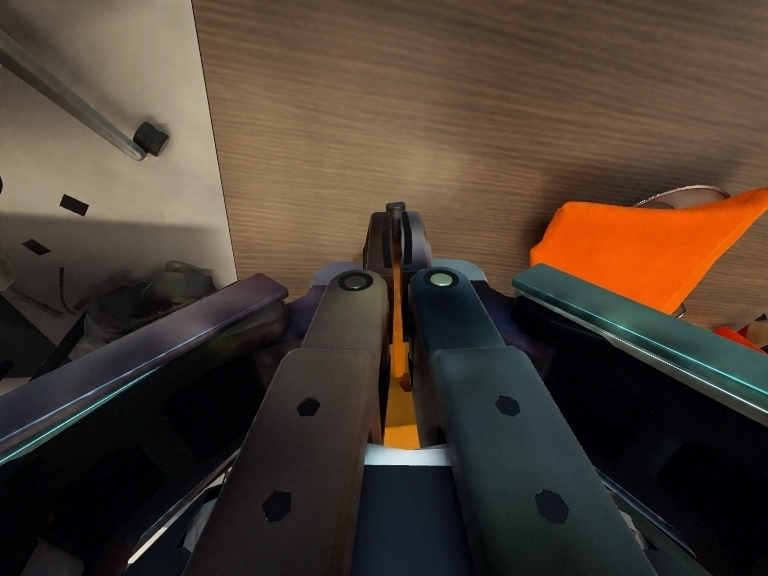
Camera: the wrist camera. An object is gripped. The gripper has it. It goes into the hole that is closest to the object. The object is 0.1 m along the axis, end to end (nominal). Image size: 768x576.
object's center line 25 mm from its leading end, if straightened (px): (402, 344)
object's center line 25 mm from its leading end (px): (397, 345)
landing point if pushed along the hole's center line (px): (396, 383)
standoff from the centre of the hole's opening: 12 mm

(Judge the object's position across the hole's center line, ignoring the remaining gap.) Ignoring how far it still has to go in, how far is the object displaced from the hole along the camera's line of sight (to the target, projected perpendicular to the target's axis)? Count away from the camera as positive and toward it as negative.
-3 mm

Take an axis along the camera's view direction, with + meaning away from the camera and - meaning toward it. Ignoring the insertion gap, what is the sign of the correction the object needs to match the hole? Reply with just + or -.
+

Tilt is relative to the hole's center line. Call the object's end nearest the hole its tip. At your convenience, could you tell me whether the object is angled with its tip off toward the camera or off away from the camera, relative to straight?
Away

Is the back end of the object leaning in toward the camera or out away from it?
toward

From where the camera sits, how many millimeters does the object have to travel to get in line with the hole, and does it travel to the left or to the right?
7 mm, to the right

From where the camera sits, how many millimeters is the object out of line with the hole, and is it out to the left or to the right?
7 mm, to the left
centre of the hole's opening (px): (408, 381)

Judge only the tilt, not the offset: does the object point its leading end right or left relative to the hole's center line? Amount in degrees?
5 degrees right

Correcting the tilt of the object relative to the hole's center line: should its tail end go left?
no
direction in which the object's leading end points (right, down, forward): [0.04, 0.71, 0.70]
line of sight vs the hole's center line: 31 degrees
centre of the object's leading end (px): (398, 372)
